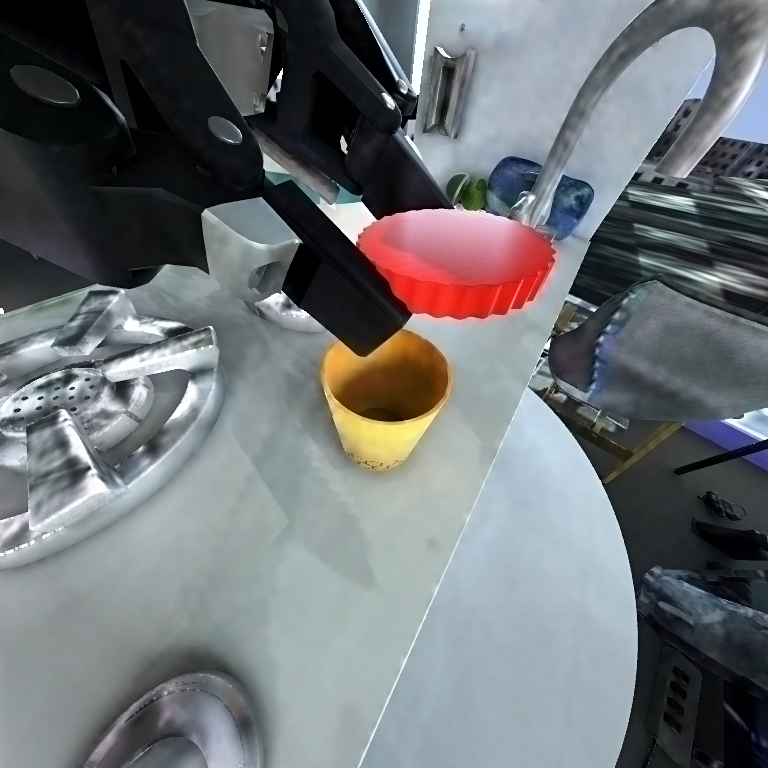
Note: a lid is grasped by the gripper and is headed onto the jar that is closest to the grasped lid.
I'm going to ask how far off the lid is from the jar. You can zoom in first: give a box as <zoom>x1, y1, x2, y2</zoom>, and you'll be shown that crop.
<zoom>150, 110, 550, 510</zoom>
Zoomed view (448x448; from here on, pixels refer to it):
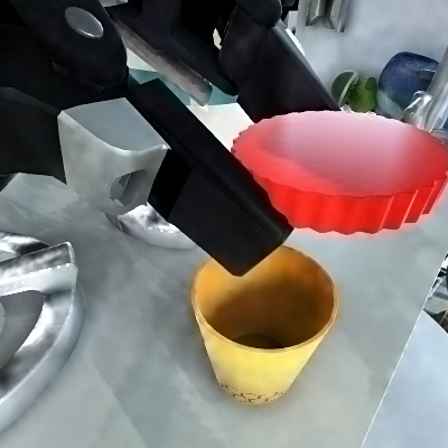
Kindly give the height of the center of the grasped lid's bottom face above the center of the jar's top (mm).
29.3
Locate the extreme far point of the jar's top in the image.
(278, 242)
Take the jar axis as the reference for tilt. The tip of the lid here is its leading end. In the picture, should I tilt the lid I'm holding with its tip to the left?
Yes
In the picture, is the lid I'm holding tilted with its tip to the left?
No
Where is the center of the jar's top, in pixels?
(265, 288)
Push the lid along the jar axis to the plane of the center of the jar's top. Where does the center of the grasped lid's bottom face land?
(307, 261)
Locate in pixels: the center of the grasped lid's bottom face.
(331, 176)
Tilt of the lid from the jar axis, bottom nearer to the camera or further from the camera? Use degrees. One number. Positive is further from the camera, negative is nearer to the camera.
-1
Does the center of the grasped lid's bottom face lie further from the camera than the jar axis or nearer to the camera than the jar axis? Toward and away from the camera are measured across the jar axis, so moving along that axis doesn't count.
further
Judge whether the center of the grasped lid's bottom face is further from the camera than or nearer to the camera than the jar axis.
further
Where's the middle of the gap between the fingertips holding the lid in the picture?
(310, 206)
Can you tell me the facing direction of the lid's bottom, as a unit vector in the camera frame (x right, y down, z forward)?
[0.01, 0.64, 0.77]
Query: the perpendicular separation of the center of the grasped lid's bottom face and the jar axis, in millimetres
19.3
